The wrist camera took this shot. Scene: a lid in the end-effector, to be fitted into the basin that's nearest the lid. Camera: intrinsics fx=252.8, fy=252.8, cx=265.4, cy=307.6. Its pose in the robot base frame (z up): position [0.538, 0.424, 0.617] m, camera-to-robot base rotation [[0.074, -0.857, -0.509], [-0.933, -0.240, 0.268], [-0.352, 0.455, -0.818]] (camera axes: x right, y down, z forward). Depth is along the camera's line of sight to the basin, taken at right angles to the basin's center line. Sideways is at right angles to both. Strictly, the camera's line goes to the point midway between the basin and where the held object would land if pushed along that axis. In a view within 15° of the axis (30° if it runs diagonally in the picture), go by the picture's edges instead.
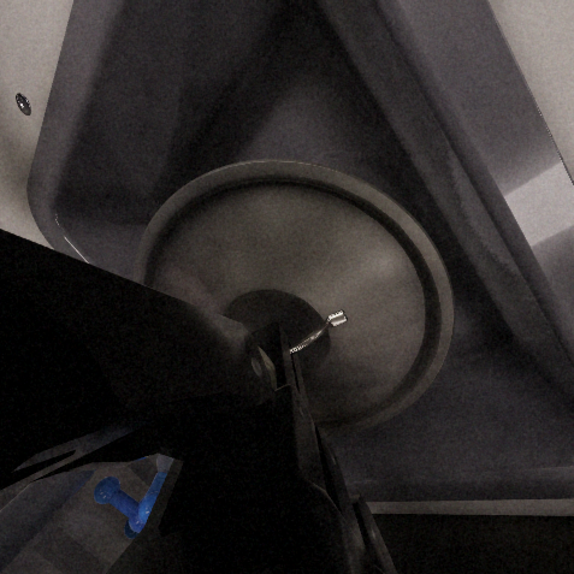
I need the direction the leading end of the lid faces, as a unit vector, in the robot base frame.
[0.01, 0.12, -0.99]

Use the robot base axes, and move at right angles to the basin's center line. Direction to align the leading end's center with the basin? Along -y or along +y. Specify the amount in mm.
2.2 mm +y

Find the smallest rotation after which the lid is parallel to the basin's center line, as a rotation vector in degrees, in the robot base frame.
[-7, 1, 0]

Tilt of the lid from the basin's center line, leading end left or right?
left

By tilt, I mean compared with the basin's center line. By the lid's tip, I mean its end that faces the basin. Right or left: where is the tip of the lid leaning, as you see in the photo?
left
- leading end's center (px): (276, 326)
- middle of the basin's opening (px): (276, 316)
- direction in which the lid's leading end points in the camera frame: [0.24, -0.49, 0.84]
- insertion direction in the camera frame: [0.35, -0.46, 0.82]
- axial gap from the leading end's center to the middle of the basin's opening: 6.8 mm
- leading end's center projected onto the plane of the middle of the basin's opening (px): (281, 318)
